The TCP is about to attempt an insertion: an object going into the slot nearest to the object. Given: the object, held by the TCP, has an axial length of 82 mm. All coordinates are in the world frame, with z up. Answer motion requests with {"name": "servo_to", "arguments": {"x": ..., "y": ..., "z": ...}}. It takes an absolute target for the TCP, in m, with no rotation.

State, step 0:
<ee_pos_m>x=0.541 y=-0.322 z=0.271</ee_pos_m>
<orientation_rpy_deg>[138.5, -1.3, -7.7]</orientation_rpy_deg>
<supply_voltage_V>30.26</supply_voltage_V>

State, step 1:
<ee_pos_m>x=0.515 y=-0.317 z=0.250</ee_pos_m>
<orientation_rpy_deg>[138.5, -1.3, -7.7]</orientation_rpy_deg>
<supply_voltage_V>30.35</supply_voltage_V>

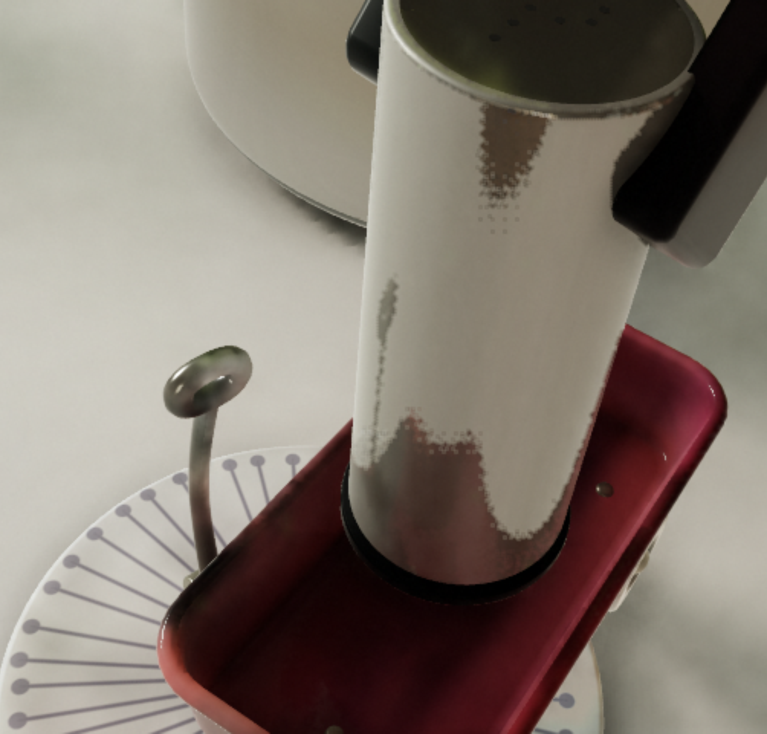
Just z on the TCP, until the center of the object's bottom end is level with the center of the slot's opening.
{"name": "servo_to", "arguments": {"x": 0.515, "y": -0.317, "z": 0.247}}
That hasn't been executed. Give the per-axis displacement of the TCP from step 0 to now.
x=-0.026 y=0.005 z=-0.021
